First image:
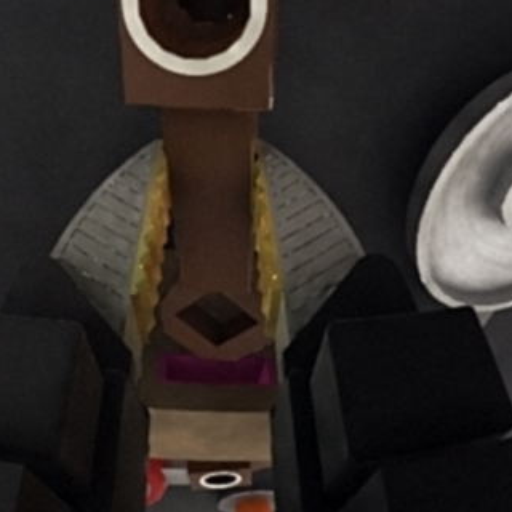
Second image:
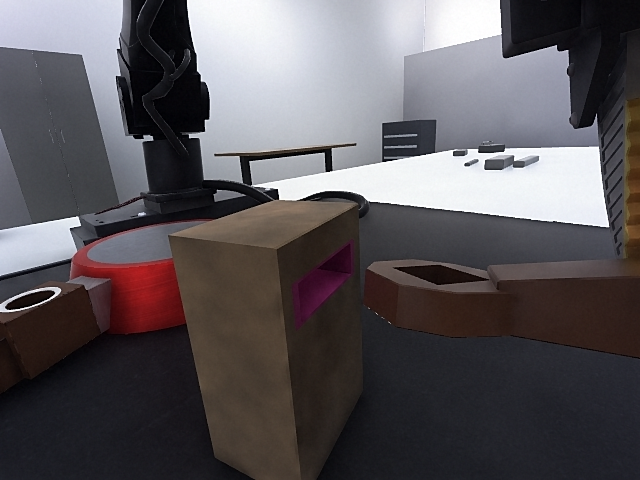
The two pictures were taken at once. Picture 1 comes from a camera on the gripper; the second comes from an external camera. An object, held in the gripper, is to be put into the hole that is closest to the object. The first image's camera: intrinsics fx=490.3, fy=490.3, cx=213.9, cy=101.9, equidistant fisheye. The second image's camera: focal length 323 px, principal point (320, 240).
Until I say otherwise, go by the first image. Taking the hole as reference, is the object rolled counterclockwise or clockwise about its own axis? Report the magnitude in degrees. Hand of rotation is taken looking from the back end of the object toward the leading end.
11° clockwise

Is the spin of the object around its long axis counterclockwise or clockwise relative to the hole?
Clockwise

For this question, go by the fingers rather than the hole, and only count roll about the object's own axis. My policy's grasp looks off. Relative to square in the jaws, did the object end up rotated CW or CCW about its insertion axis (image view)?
CW

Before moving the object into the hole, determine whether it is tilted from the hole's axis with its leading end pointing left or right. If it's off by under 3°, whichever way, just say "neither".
Right

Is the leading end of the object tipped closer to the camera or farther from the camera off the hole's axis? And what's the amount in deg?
1° closer

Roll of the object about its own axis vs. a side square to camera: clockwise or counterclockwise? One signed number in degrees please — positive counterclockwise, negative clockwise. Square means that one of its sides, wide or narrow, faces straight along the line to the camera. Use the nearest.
-9

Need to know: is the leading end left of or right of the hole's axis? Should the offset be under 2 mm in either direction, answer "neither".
neither

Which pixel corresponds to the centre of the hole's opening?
(217, 369)

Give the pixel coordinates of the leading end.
(219, 348)

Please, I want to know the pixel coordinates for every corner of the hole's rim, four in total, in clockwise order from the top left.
(167, 354), (265, 358), (269, 383), (165, 380)

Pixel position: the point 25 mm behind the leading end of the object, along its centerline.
(219, 289)

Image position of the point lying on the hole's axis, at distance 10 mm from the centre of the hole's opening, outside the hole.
(221, 351)

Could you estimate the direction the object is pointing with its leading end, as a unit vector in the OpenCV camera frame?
[0.01, 0.94, 0.34]

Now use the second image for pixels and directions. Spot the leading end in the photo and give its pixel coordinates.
(368, 282)

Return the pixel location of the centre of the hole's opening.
(329, 277)

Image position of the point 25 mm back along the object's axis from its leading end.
(466, 296)

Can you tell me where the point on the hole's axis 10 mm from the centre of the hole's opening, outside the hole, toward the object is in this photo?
(361, 282)

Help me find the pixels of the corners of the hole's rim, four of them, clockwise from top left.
(297, 283), (350, 242), (351, 273), (301, 322)

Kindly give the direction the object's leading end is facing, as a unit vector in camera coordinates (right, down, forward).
[-0.93, -0.10, 0.35]

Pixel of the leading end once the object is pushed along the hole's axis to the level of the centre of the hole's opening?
(330, 276)

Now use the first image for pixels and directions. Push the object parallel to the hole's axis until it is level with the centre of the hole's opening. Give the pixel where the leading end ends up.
(215, 370)
